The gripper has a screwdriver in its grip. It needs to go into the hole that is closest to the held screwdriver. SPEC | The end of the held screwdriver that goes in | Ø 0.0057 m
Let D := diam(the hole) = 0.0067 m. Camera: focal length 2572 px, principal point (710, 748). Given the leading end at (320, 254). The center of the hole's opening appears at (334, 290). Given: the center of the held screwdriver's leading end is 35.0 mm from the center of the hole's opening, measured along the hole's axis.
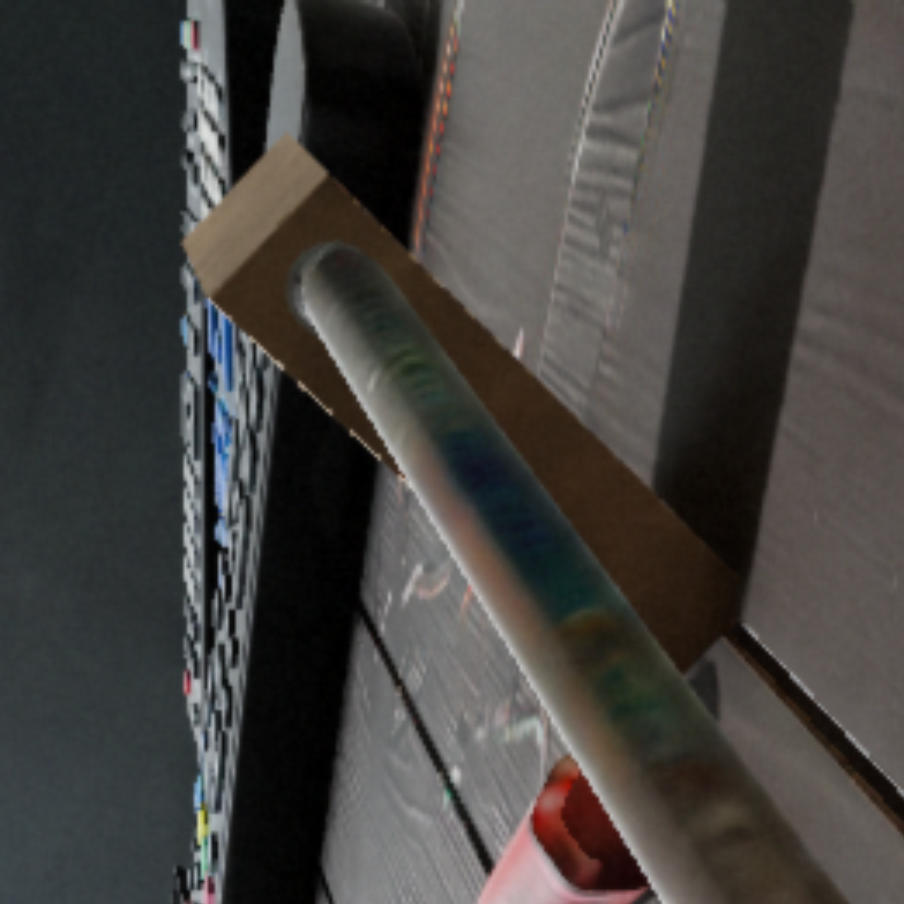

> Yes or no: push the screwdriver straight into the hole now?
No. Swing the screwdriver's rear end 3 deg to the left and 7 deg toward the top of the picture, pivoting on its leading end. Move the screwdriver 0.46 cm to the right and 0.81 cm toward the bottom of the picture. Then slide it straight in.

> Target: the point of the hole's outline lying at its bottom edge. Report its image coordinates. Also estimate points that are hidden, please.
(336, 332)

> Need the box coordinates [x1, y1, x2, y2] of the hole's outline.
[292, 248, 376, 332]

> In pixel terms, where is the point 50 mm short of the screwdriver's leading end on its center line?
(490, 511)

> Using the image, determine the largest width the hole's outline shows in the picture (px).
84 px

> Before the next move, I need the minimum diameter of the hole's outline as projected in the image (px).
81 px

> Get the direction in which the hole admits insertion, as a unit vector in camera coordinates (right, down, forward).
[-0.25, -0.32, 0.91]

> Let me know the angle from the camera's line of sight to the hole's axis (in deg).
11 deg

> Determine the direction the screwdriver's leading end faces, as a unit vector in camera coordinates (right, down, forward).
[-0.30, -0.42, 0.86]

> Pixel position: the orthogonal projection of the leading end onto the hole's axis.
(394, 371)

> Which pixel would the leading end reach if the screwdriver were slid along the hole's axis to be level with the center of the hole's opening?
(271, 190)

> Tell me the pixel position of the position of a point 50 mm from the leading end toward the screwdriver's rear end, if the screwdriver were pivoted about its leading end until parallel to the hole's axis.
(435, 403)
